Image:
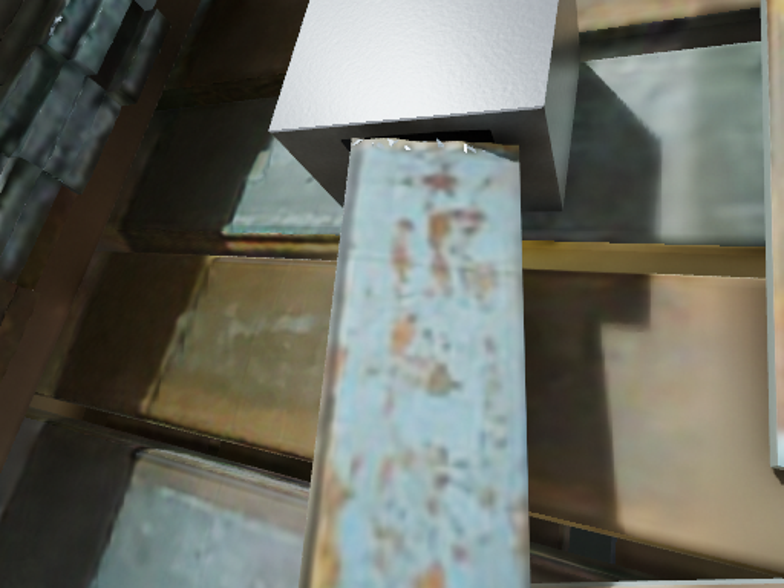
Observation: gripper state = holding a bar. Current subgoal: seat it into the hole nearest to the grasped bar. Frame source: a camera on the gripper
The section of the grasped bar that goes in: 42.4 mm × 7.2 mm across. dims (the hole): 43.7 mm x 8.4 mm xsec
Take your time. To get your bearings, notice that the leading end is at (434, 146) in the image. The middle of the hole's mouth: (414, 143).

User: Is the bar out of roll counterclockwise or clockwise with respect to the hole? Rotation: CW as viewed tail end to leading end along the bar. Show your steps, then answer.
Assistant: Across its leading end, its midline runs from (353, 143) to (516, 149)
Matched to the hole, that would run from (360, 160) to (517, 130)
So it's rolled about 20° clockwise
Final answer: clockwise
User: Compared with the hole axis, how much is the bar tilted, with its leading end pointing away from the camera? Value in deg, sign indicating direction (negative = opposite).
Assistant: 5
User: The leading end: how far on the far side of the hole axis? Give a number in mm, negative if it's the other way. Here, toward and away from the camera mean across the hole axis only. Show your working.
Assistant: Leading end at (434, 146), hole at (414, 143)
Gap along the axis ≈ 4.0 mm
Pushed straight in, it lands at (437, 133)
Its miss has a component of 14.5 px toward the camera
Scale that way ≈ 2.18 px/mm
Offset = 14.5 / 2.18 = 6.7 mm
Final answer: -6.7
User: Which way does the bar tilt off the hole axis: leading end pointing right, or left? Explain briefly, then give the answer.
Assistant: Leading end at (434, 146)
50 mm back along its center line: (425, 329)
If it were straight, that would be at (396, 330)
The difference has a component of 27.2 px right
At about 4.38 px/mm, that's 27.2 / 4.38 = 6.2 mm
Its tail end leans asin(6.2 / 50) = 7° that way, so its leading end points left
Final answer: left
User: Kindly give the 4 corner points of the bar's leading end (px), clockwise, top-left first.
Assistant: (352, 134), (519, 140), (514, 157), (354, 152)
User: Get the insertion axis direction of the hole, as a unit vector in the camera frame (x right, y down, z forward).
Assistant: [0.20, -0.94, 0.28]
